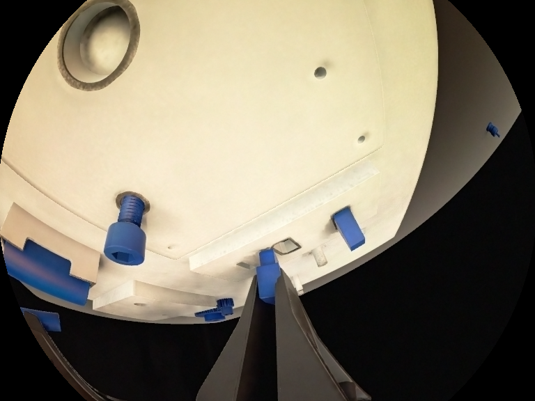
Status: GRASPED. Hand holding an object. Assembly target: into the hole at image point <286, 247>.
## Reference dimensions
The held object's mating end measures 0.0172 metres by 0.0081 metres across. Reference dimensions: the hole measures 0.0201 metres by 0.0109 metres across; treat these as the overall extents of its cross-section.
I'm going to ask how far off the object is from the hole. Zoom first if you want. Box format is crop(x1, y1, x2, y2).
crop(200, 200, 300, 300)
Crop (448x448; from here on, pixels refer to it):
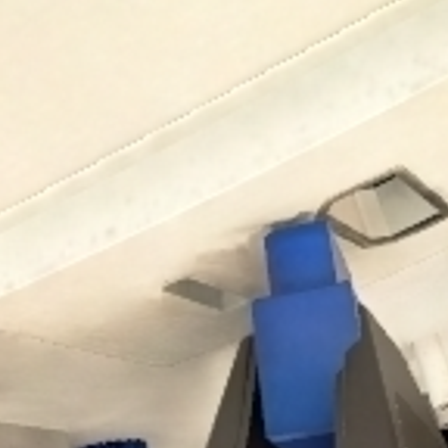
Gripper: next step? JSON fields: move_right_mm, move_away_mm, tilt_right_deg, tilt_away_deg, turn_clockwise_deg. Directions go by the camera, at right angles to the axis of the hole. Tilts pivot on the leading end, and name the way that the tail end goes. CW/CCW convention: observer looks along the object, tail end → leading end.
{"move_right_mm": 11.0, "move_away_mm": 1.9, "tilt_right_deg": 7, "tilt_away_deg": 6, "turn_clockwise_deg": -16}
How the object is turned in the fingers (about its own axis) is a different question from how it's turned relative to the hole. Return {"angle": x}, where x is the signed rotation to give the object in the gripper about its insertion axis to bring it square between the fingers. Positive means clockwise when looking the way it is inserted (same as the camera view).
{"angle": -16}
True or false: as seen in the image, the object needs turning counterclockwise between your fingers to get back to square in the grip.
True
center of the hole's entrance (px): (384, 213)
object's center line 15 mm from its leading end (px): (325, 364)
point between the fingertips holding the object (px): (327, 345)
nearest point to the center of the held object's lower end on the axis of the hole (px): (392, 234)
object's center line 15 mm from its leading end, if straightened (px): (341, 363)
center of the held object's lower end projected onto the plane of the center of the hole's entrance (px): (302, 234)
